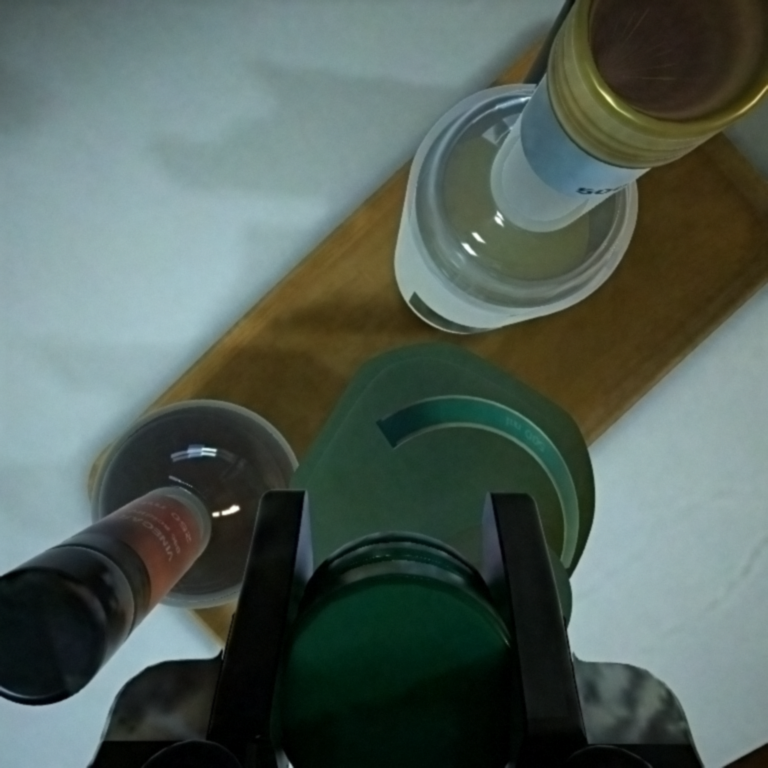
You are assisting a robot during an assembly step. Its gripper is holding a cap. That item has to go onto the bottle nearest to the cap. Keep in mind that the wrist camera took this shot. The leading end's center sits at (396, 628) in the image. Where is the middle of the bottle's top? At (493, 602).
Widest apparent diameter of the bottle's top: 160 px
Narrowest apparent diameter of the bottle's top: 155 px
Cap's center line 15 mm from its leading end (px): (397, 672)
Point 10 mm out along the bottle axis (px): (505, 626)
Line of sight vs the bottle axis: 22 degrees
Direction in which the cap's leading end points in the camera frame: [0.00, -0.03, 1.00]
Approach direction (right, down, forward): [-0.01, -0.04, 1.00]
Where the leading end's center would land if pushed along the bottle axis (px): (395, 621)
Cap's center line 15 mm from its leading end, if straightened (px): (399, 672)
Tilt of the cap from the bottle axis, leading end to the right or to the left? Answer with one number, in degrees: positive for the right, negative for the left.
1
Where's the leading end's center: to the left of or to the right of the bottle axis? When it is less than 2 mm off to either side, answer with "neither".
Left
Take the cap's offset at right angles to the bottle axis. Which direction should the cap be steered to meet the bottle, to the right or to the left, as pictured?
It should be steered to the right.
